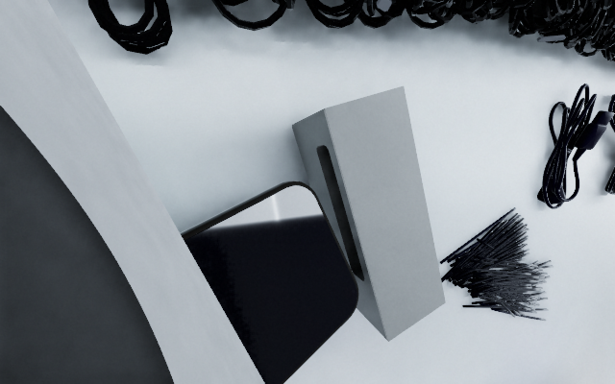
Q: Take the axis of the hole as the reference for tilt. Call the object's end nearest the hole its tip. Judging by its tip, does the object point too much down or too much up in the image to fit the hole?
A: up
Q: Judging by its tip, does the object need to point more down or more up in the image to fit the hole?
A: down
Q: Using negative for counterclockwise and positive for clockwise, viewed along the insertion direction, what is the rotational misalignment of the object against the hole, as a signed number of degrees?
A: -8°
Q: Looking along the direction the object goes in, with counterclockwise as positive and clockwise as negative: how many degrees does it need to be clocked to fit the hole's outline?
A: -8°
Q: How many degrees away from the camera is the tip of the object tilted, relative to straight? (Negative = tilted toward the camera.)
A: 10°
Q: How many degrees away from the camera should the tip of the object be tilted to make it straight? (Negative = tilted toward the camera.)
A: -10°
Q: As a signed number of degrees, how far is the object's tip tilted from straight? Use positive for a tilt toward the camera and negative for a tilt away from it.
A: -10°
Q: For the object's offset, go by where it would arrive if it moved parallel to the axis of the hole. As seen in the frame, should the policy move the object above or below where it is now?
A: Above
